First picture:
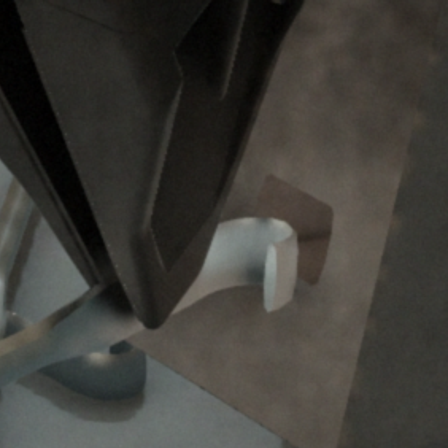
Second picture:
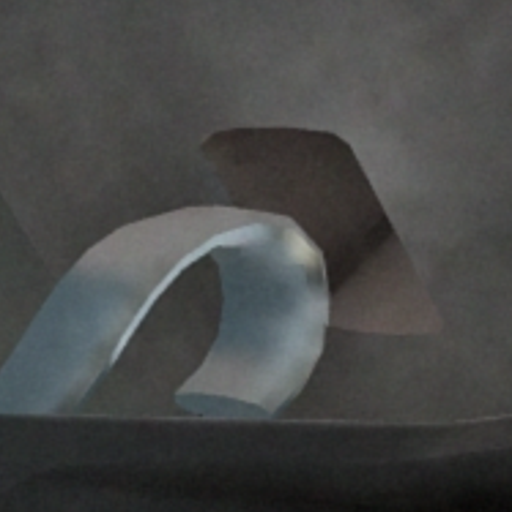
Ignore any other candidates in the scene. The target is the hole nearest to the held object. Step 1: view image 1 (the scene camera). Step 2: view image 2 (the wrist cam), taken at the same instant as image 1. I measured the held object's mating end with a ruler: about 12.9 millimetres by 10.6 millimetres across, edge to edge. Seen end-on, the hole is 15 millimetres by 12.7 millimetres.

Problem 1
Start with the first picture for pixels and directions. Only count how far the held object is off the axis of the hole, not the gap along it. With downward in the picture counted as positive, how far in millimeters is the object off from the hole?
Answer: +2.9 mm
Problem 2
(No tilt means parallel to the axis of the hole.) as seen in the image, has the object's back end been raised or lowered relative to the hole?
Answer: it's been lowered.
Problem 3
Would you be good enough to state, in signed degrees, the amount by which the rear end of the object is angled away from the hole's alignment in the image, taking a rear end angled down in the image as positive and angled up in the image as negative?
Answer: +8.6°
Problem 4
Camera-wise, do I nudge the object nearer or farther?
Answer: nearer
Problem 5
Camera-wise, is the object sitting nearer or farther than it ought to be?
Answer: farther
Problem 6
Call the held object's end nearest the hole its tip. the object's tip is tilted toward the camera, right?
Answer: no
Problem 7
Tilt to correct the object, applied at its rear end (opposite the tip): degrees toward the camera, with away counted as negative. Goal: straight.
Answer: -7.3°
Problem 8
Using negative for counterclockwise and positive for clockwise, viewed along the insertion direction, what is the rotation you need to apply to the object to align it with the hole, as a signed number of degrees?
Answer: +7.0°
